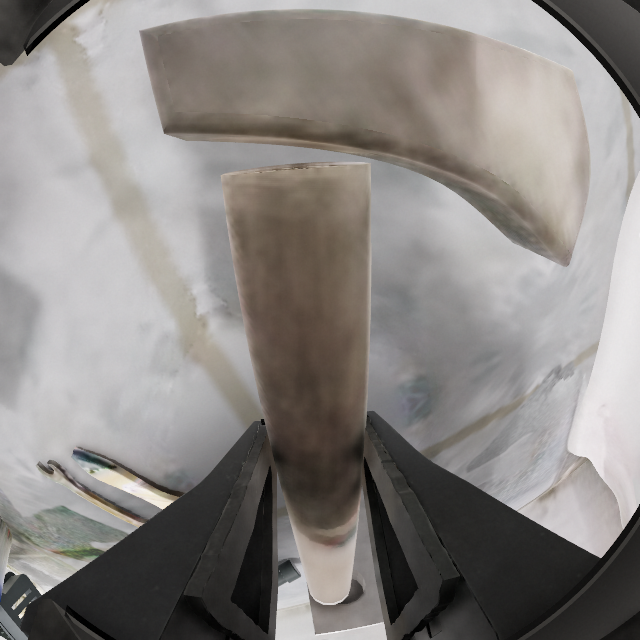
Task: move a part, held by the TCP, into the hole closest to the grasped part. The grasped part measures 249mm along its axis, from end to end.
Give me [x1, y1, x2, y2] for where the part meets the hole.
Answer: [260, 500, 400, 640]
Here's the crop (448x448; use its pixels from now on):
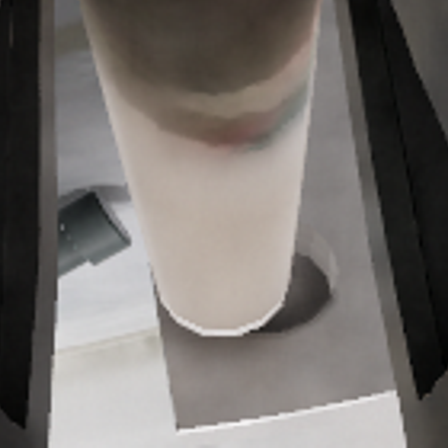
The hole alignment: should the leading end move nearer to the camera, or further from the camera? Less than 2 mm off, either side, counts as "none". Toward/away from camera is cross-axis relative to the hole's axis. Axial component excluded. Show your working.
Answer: Leading end at [223, 279], hole at [268, 273]
Gap along the axis ≈ 1.0 mm
Pushed straight in, it lands at [223, 280]
Its miss has a component of 2.9 px nearer to the camera
Scale that way ≈ 4.39 px/mm
Offset = 2.9 / 4.39 = 0.7 mm
=> none
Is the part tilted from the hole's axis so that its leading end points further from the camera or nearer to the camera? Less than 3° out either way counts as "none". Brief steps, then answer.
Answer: Leading end at [223, 279]
50 mm back along its center line: [208, 205]
If it were straight, that would be at [210, 204]
The difference has a component of 0.5 px nearer to the camera
At about 5.44 px/mm, that's 0.5 / 5.44 = 0.1 mm
Its back end leans asin(0.1 / 50) = 0° that way
=> none
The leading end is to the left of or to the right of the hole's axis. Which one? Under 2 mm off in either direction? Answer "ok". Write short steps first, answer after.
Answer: Leading end at [223, 279], hole at [268, 273]
Gap along the axis ≈ 1.0 mm
Pushed straight in, it lands at [223, 280]
Its miss has a component of 45.3 px to the left
Scale that way ≈ 5.08 px/mm
Offset = 45.3 / 5.08 = 8.9 mm
=> Left
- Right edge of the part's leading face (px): [289, 273]
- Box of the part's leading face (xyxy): [157, 223, 288, 336]
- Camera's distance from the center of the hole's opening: 23.4 cm
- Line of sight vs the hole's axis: 15°
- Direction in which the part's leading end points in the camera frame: [0.07, 0.87, 0.48]
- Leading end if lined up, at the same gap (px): [268, 272]
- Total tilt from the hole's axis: 0°
